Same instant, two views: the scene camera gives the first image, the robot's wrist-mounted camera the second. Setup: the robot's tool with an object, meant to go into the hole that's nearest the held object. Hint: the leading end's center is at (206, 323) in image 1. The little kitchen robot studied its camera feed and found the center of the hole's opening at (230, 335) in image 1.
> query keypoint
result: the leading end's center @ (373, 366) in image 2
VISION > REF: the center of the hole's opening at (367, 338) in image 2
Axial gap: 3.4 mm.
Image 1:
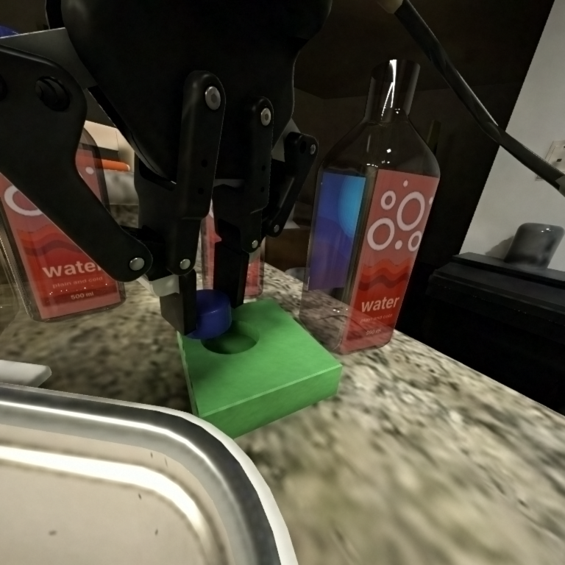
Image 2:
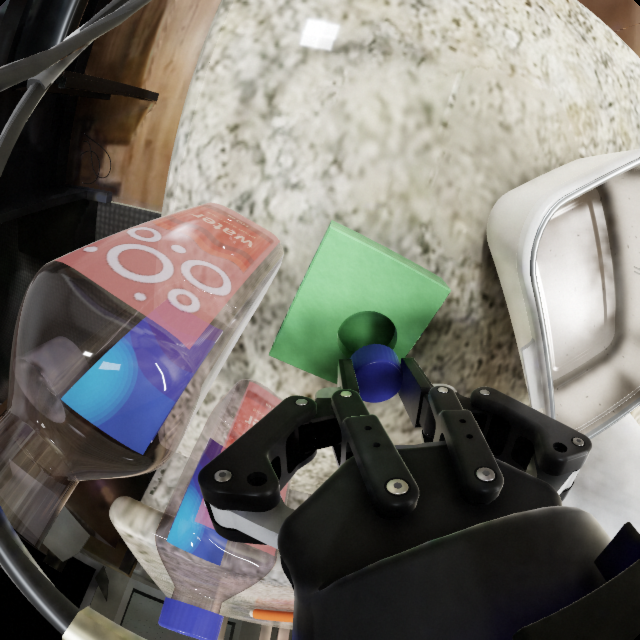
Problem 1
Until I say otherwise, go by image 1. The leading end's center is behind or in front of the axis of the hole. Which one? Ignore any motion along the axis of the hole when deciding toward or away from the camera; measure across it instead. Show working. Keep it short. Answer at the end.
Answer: Image 1: leading end at (206, 323), hole at (230, 335)
Image 2: leading end at (373, 366), hole at (367, 338)
Let g be the gap along the axis, d the offset away from image 1's camera, and s the offset to the right in image 1
s ≈ -14.5 mm
In image 1 it looks 8.2 mm out along the axis: 0.82 g + 0.57 d + 0.03 s = 8.2
In image 2 it looks 2.0 mm across the axis (right is positive): -0.74 d - 0.67 s = 2.0
Solving: g = 3.3 mm, d = 10.4 mm
So: Behind
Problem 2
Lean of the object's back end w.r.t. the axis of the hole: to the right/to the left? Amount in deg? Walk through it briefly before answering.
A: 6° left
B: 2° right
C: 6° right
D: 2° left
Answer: Leading end at (206, 323)
10 mm back along its center line: (204, 309)
If it were straight, that would be at (205, 308)
The difference has a component of 0.7 px to the left
At about 1.74 px/mm, that's 0.7 / 1.74 = 0.4 mm
Its back end leans asin(0.4 / 10) = 2° that way, so its leading end points to the right
So: D
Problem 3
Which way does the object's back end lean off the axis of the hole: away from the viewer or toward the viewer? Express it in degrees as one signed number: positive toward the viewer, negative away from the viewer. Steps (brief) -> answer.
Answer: If it were straight, the object would be seen about 59° from end-on
It's seen about 55° from end-on
Its back end leans 59 - 55 = 4° toward the viewer, so its leading end points away from the viewer
So: 4
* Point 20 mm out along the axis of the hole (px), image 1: (230, 305)
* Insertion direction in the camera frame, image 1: [-0.08, 0.93, 0.36]
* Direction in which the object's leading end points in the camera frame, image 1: [-0.06, 0.90, 0.43]
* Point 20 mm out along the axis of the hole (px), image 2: (369, 358)
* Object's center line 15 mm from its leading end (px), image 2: (377, 381)
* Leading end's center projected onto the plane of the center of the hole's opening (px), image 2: (373, 363)
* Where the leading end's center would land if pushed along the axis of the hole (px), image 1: (206, 327)
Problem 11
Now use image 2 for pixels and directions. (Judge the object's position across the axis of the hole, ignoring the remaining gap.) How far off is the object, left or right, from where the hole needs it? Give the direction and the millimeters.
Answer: 1.8 mm right
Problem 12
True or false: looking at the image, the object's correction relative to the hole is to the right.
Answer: False
